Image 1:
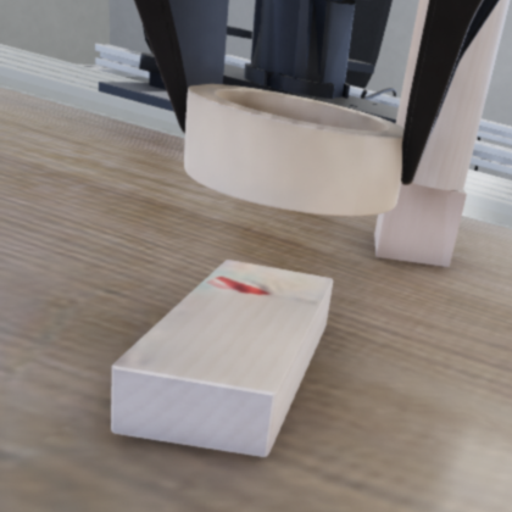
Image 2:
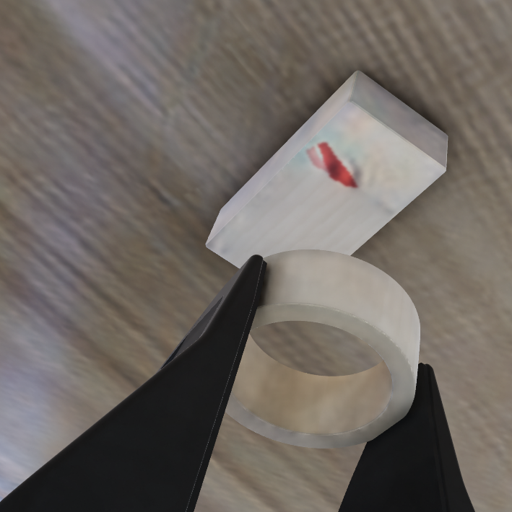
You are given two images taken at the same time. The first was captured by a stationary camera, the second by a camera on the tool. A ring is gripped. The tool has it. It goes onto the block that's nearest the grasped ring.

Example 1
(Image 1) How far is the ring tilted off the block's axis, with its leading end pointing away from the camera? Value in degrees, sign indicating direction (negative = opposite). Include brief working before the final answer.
If it were straight, the ring would be seen about 76° from end-on
It's seen about 77° from end-on
Its tail end leans 77 - 76 = 1° farther from the camera, so its leading end points closer to the camera
So: -1
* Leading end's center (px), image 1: [296, 184]
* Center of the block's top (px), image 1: [245, 312]
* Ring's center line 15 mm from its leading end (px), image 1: [304, 109]
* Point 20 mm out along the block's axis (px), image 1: [252, 226]
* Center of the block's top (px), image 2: [319, 211]
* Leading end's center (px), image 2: [321, 323]
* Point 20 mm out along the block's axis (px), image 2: [301, 268]
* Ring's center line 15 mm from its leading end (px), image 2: [308, 381]
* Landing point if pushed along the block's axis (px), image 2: [345, 228]
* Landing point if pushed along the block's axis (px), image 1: [282, 318]
